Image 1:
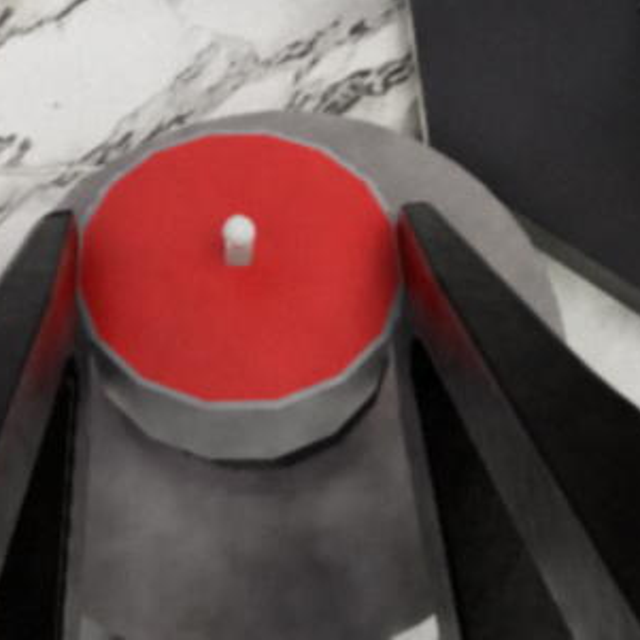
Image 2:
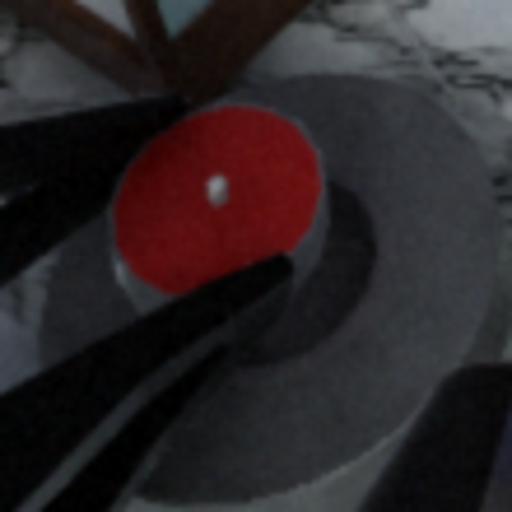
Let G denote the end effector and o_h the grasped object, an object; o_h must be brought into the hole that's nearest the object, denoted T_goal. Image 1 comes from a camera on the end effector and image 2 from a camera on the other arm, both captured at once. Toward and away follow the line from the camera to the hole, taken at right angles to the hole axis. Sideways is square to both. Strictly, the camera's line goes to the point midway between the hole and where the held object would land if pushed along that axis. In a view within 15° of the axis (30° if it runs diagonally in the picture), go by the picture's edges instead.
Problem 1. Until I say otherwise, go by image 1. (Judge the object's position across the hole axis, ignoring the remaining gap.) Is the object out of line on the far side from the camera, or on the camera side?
On the camera side, 6.5 mm.

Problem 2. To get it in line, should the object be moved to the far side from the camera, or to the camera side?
To the far side from the camera, 6.5 mm.

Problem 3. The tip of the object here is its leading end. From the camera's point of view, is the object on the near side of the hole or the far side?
The near side.

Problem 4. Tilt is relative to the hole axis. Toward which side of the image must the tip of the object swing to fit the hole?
Right
